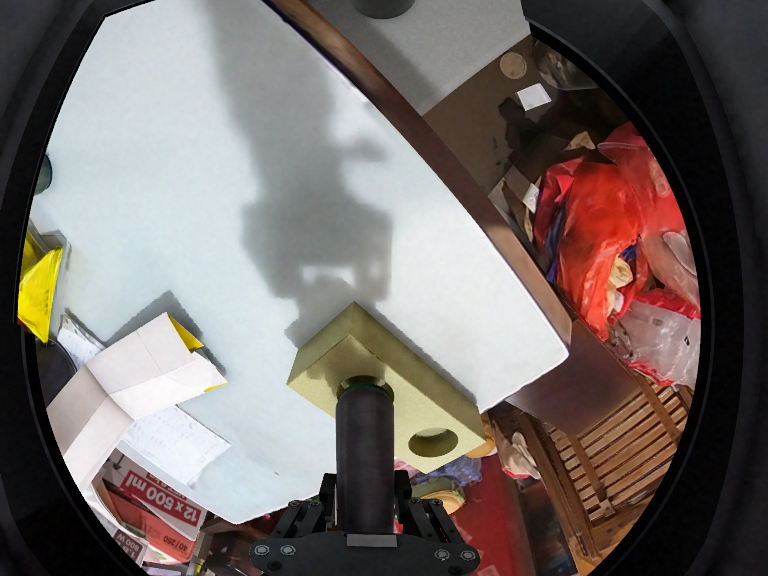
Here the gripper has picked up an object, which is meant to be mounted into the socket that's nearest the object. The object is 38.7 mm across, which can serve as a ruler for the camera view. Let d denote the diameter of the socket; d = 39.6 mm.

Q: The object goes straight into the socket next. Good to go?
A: Not yet. Swing the object's back end 3° to the left and 3° nearer to the camera, pivoting on its leading end. Move the object 0.7 mm nearer to the camera. Then guide it straight in.
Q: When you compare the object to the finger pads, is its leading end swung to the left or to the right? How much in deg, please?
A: 1° left
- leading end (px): (364, 400)
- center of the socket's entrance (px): (365, 396)
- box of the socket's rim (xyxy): [336, 375, 394, 415]
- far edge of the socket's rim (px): (363, 415)
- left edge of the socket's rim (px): (336, 394)
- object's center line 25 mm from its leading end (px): (364, 429)
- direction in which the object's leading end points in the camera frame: [-0.04, -0.51, 0.86]
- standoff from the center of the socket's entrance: 2.9 mm
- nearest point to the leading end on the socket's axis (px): (365, 399)
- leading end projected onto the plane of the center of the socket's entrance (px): (365, 397)
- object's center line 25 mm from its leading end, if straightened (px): (362, 428)
